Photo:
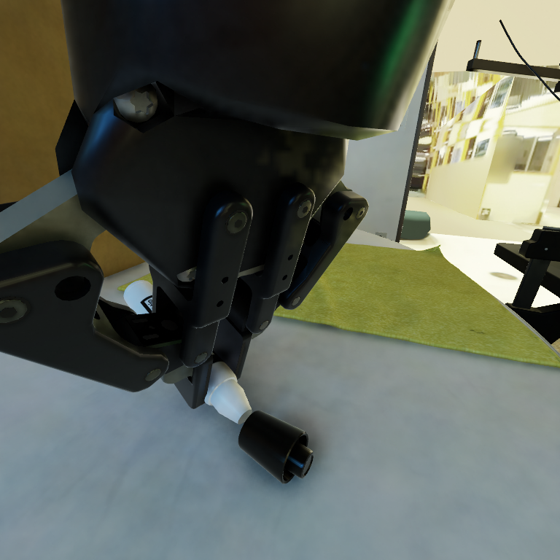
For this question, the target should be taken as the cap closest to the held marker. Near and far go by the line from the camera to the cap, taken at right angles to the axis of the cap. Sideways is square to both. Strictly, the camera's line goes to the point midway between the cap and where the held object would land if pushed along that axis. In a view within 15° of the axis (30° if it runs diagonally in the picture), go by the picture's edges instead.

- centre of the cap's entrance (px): (250, 428)
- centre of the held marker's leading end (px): (245, 416)
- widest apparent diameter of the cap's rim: 38 px
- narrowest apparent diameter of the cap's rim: 15 px
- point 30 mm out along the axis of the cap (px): (202, 397)
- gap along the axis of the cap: 5.5 mm
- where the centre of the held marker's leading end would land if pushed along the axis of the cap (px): (254, 422)
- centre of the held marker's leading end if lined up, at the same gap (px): (241, 422)
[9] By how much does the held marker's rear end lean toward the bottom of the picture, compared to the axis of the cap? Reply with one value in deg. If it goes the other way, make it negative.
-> -15
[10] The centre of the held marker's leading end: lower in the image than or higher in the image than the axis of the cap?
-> higher
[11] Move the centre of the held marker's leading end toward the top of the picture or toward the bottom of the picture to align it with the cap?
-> down
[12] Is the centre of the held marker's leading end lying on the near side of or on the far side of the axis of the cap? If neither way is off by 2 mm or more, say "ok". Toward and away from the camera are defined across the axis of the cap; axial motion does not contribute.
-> ok
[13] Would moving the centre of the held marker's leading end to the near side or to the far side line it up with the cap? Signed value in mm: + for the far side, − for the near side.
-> -0.5
